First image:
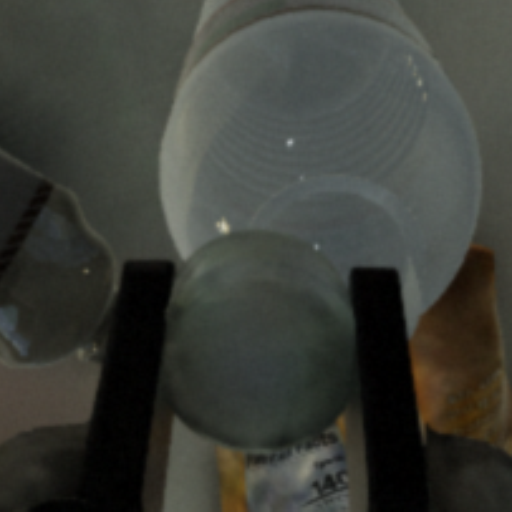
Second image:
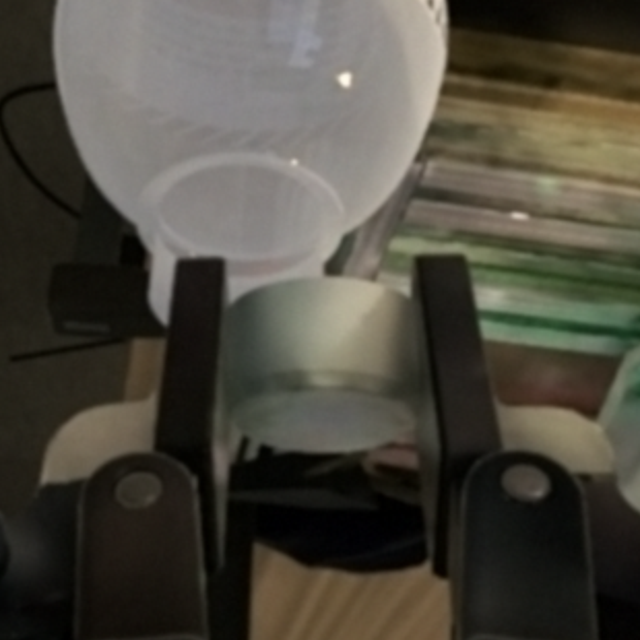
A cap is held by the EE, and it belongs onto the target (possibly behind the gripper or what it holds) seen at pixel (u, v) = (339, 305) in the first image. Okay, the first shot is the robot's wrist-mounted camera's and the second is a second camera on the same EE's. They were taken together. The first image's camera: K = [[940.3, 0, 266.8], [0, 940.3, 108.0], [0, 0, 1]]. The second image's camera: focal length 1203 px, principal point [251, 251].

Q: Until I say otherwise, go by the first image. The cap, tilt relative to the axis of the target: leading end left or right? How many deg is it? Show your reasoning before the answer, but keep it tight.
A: Leading end at [257, 319]
10 mm back along its center line: [258, 349]
If it were straight, that would be at [257, 358]
The difference has a component of 1.7 px right
At about 7.49 px/mm, that's 1.7 / 7.49 = 0.2 mm
Its back end leans asin(0.2 / 10) = 1° that way, so its leading end points left
Answer: 1° left

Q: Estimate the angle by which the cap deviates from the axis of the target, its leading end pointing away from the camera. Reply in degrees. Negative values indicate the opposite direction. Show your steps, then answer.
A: If it were straight, the cap would be seen about 31° from end-on
It's seen about 23° from end-on
Its back end leans 31 - 23 = 8° toward the camera, so its leading end points away from the camera
Answer: +8

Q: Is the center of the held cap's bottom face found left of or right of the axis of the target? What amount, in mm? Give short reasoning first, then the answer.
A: Leading end at [257, 319], target at [339, 305]
Gap along the axis ≈ 3.7 mm
Pushed straight on, it lands at [258, 306]
Its miss has a component of 81.7 px left
Scale that way ≈ 6.78 px/mm
Offset = 81.7 / 6.78 = 12.1 mm
Answer: 12.1 mm left
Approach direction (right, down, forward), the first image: [0.00, -0.31, 0.95]
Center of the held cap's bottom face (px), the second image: [324, 322]
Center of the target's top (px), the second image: [236, 301]
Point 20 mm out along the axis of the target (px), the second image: [230, 431]
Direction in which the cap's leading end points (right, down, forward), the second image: [0.03, -0.88, 0.48]
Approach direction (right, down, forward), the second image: [0.03, -0.80, 0.59]
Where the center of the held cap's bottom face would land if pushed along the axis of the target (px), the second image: [324, 300]
